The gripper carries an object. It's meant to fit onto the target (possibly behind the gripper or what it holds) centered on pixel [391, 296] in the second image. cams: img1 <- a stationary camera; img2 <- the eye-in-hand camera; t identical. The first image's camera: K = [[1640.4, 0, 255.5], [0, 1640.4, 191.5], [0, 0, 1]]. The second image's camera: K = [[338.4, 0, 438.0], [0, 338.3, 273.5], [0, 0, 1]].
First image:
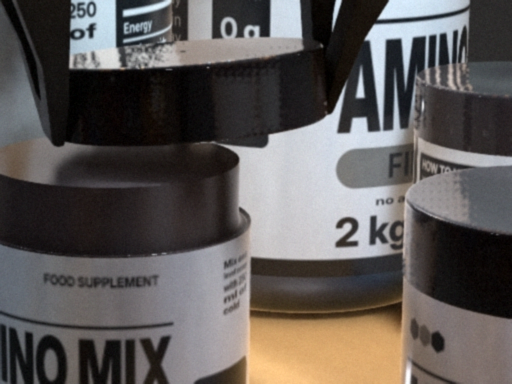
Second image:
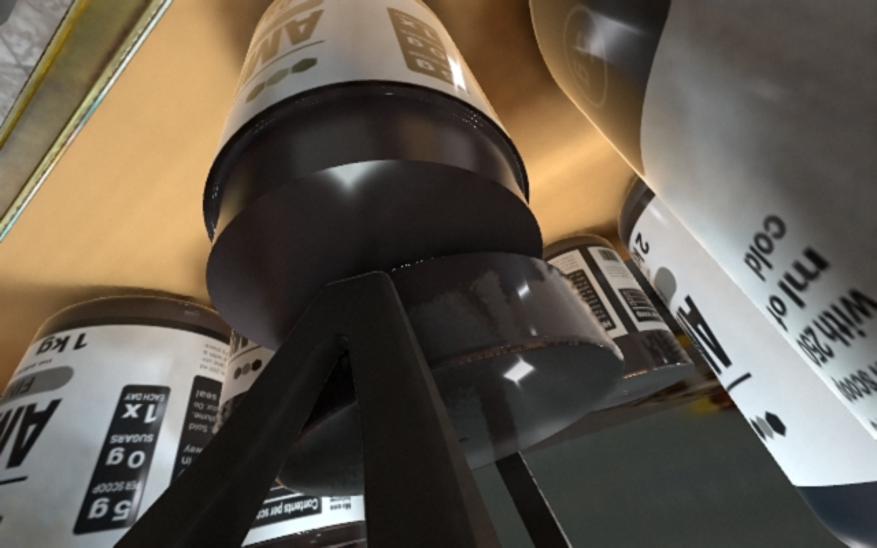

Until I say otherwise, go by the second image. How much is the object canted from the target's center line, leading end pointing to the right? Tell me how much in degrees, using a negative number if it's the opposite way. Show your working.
Leading end at [438, 358]
20 mm back along its center line: [457, 422]
If it were straight, that would be at [453, 425]
The difference has a component of 4.6 px to the right
At about 3.59 px/mm, that's 4.6 / 3.59 = 1.3 mm
Its back end leans asin(1.3 / 20) = 4° that way, so its leading end points to the left
Final answer: -4
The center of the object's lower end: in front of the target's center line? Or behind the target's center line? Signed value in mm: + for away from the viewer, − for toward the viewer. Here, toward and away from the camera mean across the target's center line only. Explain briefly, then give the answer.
The second image: leading end at [438, 358], target at [391, 296]
The first image: leading end at [190, 123], target at [113, 158]
Let g be the gap along the axis, d the offset away from the second image's camera, and s the offset to the right in the second image
s ≈ 10.0 mm
In the second image it looks 21.7 mm out along the axis: 0.83 g + 0.56 d - 0.04 s = 21.7
In the first image it looks 25.7 mm across the axis (right is positive): 1.0 d + 0.02 s = 25.7
Solving: g = 9.4 mm, d = 25.5 mm
Final answer: 25.5
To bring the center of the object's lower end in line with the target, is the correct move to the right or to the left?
Left
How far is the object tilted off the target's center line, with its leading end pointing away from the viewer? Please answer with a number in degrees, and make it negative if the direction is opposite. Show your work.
If it were straight, the object would be seen about 68° from end-on
It's seen about 63° from end-on
Its back end leans 68 - 63 = 5° toward the viewer, so its leading end points away from the viewer
Final answer: 5
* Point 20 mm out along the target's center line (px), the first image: [113, 98]
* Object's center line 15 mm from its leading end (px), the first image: [186, 79]
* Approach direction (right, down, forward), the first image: [-0.01, 0.97, 0.24]
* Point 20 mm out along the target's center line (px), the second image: [402, 366]
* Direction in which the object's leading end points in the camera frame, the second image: [-0.26, -0.72, 0.64]
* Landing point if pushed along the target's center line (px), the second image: [432, 331]
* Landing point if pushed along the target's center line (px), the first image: [189, 151]
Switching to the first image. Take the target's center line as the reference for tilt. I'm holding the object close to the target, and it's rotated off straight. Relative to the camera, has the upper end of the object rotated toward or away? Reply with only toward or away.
away
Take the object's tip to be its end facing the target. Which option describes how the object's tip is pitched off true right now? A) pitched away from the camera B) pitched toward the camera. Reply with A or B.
B
